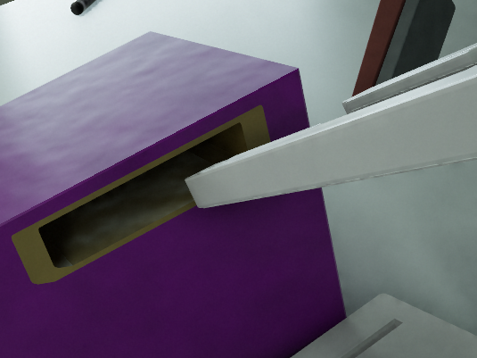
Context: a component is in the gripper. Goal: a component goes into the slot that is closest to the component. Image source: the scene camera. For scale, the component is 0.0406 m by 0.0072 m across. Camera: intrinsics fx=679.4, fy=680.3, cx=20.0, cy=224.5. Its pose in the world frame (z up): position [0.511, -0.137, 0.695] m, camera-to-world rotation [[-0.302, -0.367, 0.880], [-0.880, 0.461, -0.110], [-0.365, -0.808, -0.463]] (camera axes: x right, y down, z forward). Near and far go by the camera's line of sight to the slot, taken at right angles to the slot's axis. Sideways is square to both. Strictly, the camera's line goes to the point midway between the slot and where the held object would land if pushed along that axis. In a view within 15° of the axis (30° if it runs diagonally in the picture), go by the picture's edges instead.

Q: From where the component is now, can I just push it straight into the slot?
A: No. Tilt the component's rear end 14° toward the bottom of the picture and 25° to the far side, pivoting on its leading end. Shift the component 20.3 mm toward the bottom of the picture and 18.2 mm to the near side. Then slide it straight in.
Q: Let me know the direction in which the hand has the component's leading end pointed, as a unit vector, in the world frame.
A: [0.88, -0.07, -0.47]
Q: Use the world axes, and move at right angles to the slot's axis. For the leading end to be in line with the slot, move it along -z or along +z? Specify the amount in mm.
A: +z, 1.7 mm
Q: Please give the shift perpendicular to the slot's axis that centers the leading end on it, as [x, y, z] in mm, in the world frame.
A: [0.0, 27.2, 1.7]
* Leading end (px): (285, 148)
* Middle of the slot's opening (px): (148, 197)
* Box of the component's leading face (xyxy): [183, 87, 387, 210]
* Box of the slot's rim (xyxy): [40, 126, 248, 265]
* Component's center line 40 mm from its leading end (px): (413, 105)
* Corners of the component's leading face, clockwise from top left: (183, 179), (372, 87), (387, 117), (198, 210)
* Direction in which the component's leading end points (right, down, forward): [-0.03, 0.03, 1.00]
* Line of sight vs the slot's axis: 35°
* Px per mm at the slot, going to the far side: 4.4
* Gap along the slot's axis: 4.7 mm
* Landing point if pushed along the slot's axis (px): (270, 141)
